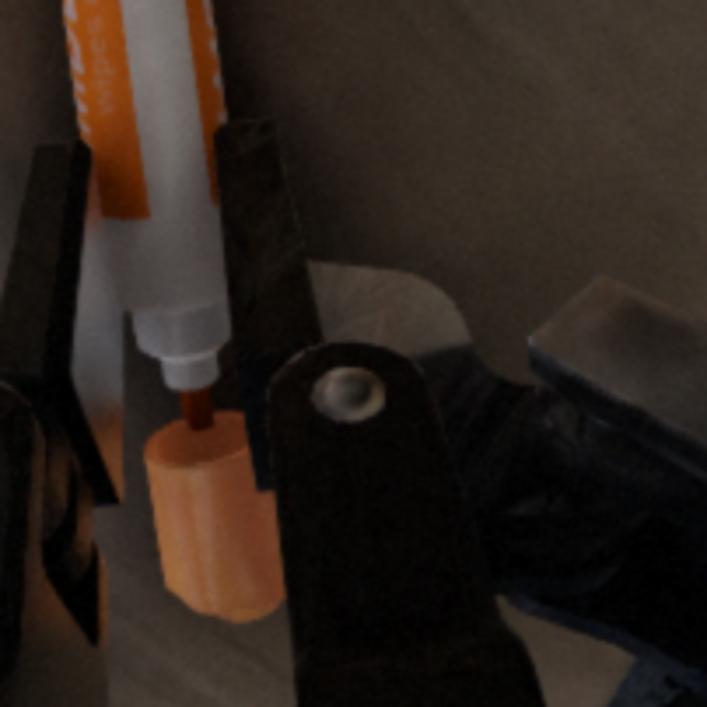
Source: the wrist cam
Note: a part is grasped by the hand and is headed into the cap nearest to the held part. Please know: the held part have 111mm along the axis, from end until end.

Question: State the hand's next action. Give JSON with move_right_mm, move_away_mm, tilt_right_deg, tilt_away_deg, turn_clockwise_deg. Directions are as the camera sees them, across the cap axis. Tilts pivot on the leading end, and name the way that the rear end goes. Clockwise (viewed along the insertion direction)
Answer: {"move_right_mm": 0.2, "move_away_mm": -3.1, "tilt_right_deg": -4, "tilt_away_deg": 4, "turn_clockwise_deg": 0}
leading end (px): (199, 424)
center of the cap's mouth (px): (204, 438)
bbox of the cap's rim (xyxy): [154, 415, 255, 462]
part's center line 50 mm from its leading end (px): (142, 45)
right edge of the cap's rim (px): (254, 426)
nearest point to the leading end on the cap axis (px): (203, 433)
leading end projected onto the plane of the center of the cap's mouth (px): (200, 428)
